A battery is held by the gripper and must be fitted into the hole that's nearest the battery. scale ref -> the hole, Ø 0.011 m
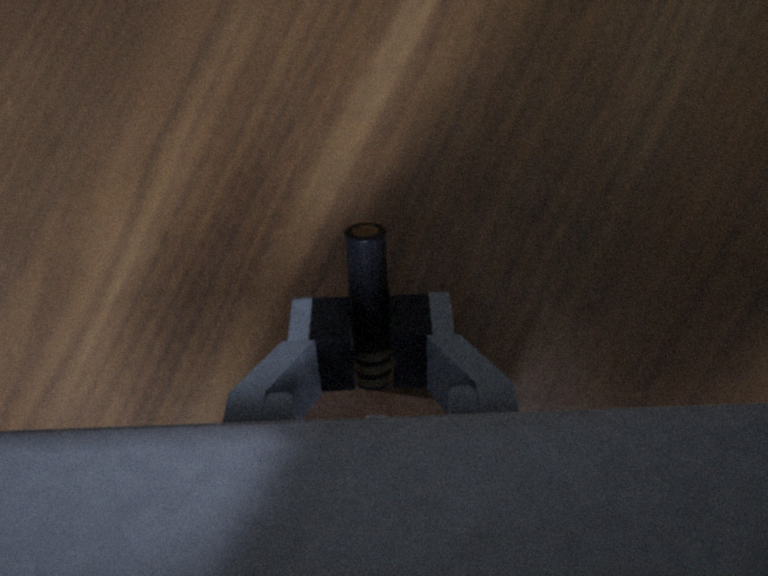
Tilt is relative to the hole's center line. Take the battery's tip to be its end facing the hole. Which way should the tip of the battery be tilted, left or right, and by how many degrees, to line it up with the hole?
Right, 7 degrees

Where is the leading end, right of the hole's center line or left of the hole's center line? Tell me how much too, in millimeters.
2.8 mm right

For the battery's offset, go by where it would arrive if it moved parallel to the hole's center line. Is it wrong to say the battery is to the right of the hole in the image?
No

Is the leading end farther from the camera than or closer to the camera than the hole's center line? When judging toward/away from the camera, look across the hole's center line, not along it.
Farther

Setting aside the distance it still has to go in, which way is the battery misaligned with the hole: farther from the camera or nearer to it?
Farther

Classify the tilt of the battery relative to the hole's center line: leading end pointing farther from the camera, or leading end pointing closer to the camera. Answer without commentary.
Farther

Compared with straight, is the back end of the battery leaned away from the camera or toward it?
Toward the camera

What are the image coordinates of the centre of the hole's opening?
[372, 426]

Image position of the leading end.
[374, 382]

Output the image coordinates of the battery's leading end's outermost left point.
[354, 384]

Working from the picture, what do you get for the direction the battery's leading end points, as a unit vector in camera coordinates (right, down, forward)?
[0.04, 0.87, 0.50]

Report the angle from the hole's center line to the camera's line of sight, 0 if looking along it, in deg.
58

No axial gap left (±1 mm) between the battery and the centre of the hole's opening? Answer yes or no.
No

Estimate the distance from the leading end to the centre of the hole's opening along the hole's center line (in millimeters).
8.6

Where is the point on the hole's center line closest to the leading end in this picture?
[366, 397]

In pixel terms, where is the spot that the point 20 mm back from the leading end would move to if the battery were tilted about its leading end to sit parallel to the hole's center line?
[359, 314]

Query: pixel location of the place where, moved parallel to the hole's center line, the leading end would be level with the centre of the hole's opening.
[379, 410]

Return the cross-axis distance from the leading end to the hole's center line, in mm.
7.6
